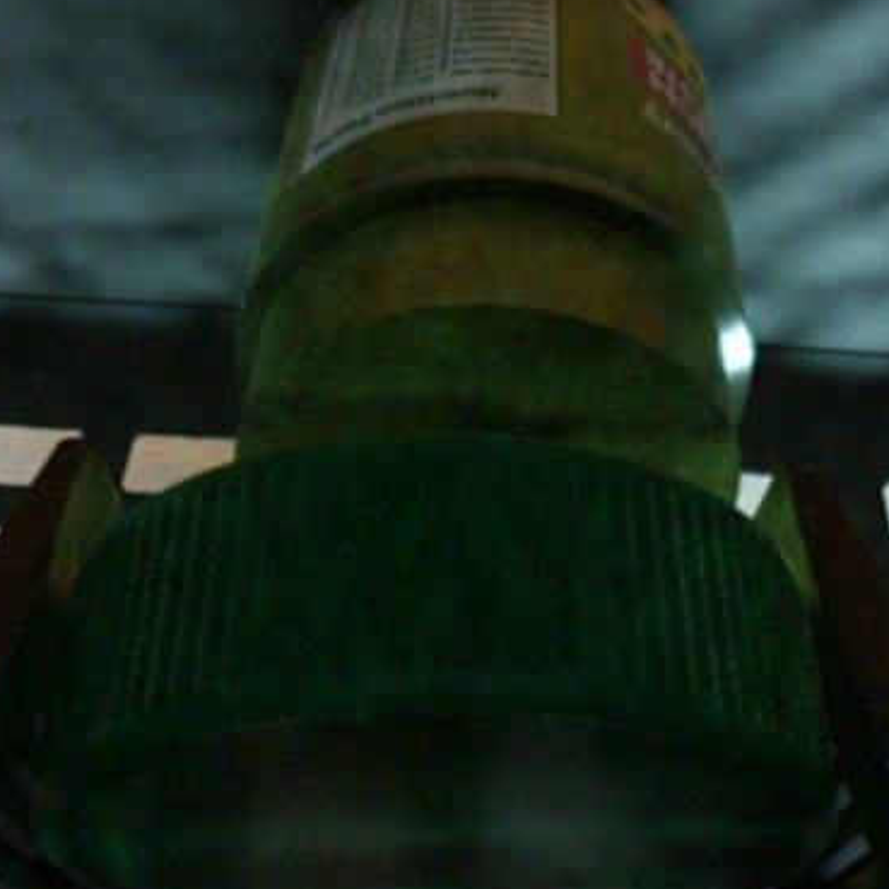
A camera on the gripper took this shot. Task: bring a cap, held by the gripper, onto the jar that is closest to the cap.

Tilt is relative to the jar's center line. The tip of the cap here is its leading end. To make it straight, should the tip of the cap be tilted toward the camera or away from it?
The tip should be tilted 5° away from the camera.
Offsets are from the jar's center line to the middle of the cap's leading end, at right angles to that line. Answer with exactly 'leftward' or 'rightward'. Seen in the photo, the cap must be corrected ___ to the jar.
rightward
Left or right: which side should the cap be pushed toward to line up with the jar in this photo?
right
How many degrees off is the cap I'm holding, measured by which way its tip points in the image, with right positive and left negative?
-3°
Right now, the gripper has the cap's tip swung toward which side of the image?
Left
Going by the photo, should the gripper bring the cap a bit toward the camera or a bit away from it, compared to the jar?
A bit away from the camera, 11 mm.
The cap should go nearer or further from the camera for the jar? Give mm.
Further, 11 mm.
